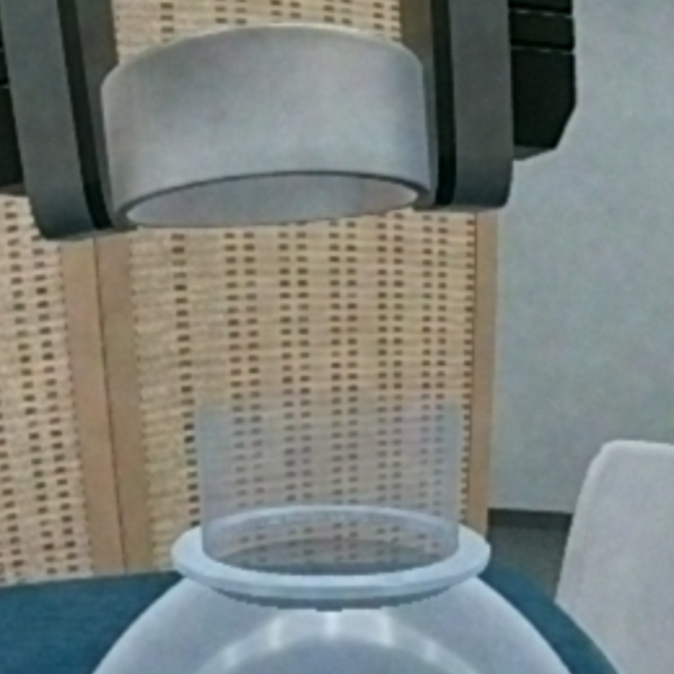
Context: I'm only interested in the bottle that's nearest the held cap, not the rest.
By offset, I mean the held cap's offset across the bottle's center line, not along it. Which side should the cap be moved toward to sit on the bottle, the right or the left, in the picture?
right

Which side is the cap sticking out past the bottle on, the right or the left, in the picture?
left

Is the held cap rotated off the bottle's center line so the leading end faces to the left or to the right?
Right

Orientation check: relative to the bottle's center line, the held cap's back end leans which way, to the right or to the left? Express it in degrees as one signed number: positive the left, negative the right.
+2.4

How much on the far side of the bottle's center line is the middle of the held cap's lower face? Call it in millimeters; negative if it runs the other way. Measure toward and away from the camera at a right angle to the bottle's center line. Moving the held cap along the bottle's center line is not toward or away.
+7.6

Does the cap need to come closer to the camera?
Yes.

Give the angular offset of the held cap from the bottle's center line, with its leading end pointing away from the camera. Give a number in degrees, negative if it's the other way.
-4.6
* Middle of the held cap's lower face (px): (271, 203)
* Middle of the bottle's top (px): (330, 538)
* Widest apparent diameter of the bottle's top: 318 px
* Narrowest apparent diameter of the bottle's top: 82 px
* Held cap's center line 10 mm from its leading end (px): (264, 113)
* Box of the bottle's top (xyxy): [171, 503, 489, 586]
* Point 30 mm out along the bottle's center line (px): (325, 238)
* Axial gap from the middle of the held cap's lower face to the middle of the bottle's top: 34.3 mm
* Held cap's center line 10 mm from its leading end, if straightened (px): (268, 111)
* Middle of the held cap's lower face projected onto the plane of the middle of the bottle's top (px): (282, 521)
